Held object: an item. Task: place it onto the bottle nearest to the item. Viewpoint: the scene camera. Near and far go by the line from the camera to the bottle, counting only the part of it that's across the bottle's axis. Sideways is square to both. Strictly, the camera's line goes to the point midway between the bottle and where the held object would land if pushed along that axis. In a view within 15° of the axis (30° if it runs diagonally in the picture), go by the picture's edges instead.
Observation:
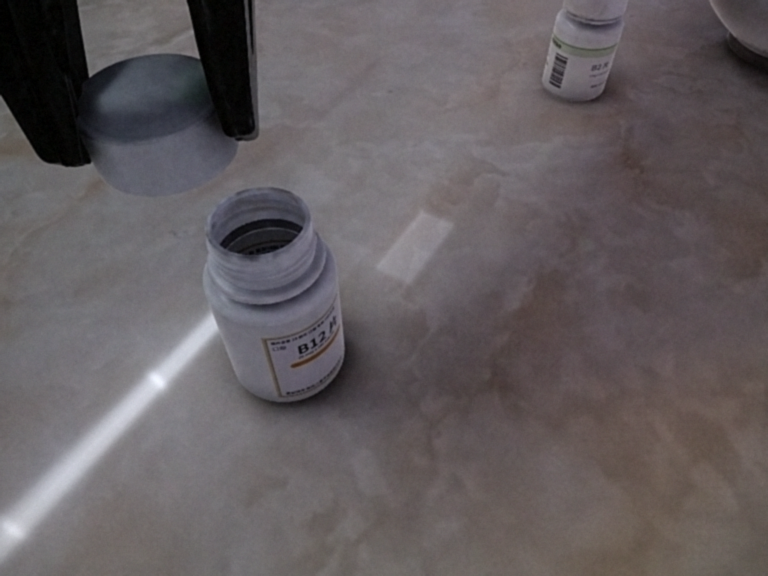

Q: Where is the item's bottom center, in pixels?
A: (169, 148)

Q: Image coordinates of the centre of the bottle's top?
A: (258, 220)

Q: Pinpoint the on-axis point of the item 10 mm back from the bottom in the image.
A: (152, 106)

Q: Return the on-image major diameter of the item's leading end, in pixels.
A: 147 px

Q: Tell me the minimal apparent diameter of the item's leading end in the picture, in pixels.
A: 88 px

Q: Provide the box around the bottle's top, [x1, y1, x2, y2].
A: [205, 186, 310, 258]

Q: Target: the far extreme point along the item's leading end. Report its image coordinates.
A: (159, 108)

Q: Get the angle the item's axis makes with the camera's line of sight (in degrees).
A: 54°

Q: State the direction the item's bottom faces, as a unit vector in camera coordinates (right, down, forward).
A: [0.00, 0.60, 0.80]

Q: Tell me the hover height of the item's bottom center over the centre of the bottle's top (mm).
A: 21 mm

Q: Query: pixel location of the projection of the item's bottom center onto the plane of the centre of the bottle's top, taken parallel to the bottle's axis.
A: (195, 222)

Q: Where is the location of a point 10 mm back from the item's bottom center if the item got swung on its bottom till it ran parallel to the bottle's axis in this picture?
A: (153, 104)

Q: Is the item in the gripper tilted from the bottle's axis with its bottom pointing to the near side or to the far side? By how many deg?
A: Far side, 3°

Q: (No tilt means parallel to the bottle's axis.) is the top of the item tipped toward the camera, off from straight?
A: yes
